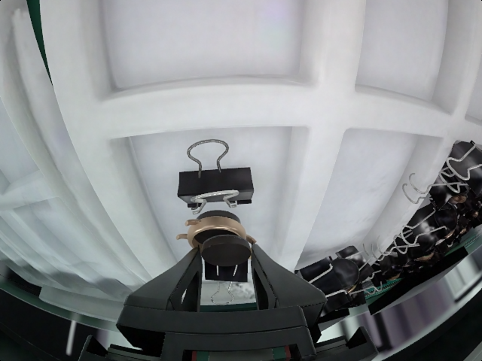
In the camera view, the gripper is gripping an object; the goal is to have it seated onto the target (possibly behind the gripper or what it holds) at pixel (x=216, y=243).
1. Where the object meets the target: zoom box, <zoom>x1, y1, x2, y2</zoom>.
<zoom>170, 170, 280, 280</zoom>
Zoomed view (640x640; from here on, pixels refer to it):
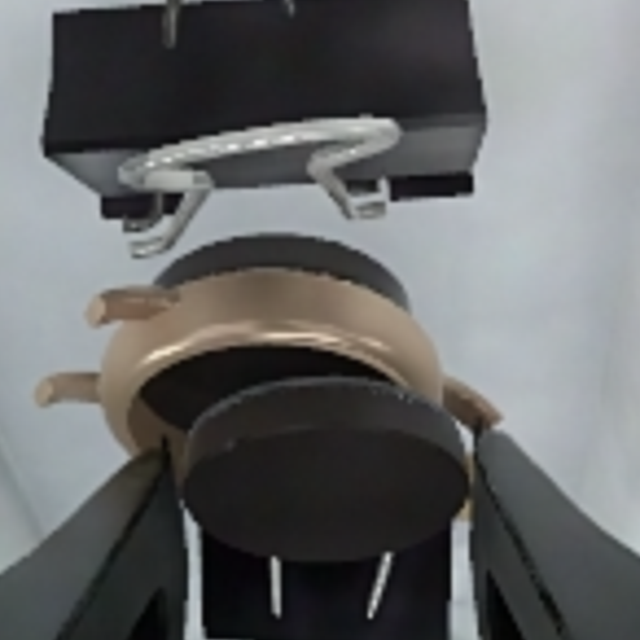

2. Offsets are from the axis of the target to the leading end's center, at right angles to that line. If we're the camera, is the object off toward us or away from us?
away from us

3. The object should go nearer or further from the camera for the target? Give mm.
Nearer, 4.8 mm.

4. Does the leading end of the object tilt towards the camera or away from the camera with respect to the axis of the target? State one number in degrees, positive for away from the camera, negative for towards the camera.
-1

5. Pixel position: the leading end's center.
(324, 452)

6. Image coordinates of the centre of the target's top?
(271, 428)

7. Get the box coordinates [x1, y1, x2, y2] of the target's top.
[106, 331, 432, 507]

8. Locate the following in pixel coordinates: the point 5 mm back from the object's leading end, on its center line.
(325, 487)

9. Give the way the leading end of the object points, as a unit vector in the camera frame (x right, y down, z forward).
[-0.07, -0.65, 0.76]

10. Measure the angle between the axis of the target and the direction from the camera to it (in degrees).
57

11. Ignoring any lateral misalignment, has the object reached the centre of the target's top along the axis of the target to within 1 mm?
Yes

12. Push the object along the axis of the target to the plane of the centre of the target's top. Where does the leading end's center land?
(324, 449)

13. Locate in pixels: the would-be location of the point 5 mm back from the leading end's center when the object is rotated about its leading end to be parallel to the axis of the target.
(326, 487)

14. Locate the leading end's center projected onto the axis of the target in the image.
(271, 432)
